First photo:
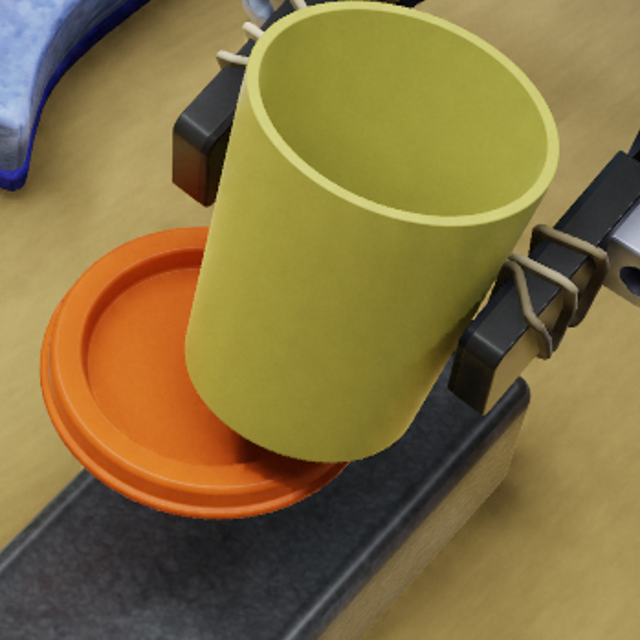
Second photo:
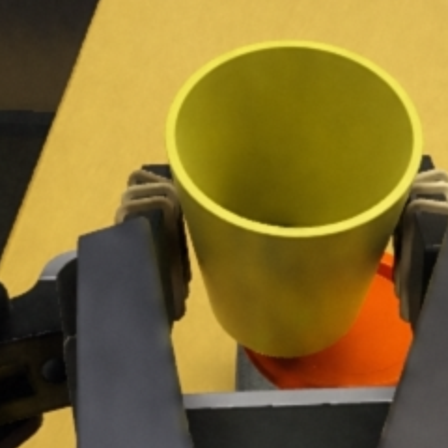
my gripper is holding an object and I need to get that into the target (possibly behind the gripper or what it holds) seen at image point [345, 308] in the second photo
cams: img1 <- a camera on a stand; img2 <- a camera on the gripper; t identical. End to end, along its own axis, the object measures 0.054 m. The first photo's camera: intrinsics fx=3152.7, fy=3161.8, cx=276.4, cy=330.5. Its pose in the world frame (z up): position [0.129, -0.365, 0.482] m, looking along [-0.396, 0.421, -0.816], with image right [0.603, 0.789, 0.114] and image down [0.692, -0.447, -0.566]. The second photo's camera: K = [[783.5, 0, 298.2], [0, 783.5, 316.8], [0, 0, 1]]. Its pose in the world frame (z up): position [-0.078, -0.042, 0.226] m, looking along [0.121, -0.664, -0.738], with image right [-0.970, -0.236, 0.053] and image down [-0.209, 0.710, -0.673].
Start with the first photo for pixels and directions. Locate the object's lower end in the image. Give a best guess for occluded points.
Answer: [300, 373]

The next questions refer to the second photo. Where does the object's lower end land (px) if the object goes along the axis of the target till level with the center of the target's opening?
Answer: [284, 312]

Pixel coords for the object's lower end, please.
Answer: [285, 289]

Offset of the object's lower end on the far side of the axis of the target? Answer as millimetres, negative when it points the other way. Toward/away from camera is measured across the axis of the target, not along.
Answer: -3.1

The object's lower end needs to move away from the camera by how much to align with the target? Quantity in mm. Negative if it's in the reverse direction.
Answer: 3.1

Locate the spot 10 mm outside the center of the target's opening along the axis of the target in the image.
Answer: [349, 279]

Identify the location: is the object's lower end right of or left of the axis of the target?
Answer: Left

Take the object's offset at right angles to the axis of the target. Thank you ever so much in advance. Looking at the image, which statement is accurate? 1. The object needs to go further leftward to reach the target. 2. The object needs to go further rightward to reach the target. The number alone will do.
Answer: 2

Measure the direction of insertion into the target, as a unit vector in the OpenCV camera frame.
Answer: [-0.05, 0.67, 0.74]

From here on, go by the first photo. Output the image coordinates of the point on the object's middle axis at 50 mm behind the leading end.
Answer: [396, 129]

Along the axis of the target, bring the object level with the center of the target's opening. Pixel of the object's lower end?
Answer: [294, 402]

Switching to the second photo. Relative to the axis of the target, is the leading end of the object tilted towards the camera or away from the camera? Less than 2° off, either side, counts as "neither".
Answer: Away

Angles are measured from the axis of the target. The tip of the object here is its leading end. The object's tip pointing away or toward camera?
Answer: away

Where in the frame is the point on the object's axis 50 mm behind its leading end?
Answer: [293, 144]

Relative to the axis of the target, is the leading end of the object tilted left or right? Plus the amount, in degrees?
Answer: Left, 1°

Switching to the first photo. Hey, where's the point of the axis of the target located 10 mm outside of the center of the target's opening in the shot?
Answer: [218, 316]

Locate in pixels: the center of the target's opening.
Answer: [212, 353]

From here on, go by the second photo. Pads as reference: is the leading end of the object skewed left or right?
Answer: Left
